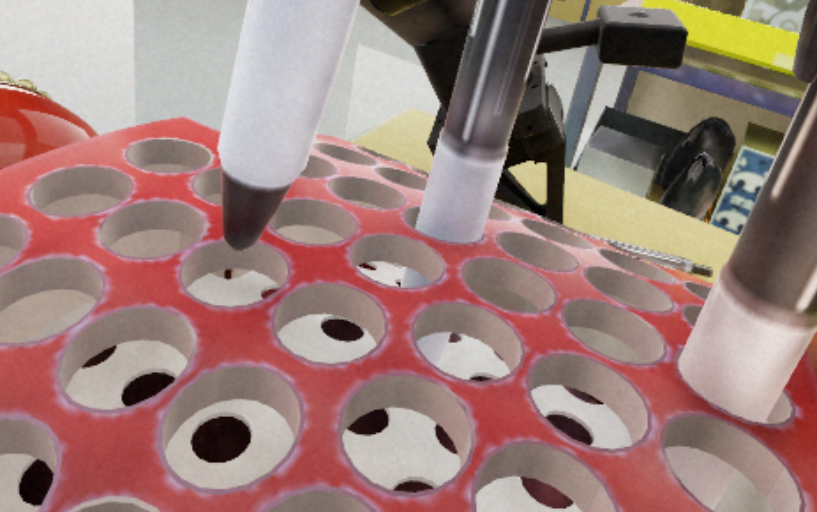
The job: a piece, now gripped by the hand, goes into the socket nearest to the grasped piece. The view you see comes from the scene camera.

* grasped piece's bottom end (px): (238, 244)
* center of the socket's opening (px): (236, 272)
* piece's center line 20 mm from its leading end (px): (276, 104)
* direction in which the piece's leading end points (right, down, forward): [-0.31, 0.85, 0.42]
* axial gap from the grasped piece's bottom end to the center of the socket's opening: 4.4 mm
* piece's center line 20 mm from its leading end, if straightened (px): (248, 97)
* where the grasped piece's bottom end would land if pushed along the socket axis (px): (236, 273)
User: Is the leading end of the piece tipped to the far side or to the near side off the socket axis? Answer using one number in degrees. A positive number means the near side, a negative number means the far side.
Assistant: -3
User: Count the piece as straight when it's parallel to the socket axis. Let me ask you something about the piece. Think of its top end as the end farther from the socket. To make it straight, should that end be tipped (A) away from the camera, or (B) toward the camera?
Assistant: A
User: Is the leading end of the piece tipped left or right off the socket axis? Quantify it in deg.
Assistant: 9 deg left
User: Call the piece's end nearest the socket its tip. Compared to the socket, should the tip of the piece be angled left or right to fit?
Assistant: Right.
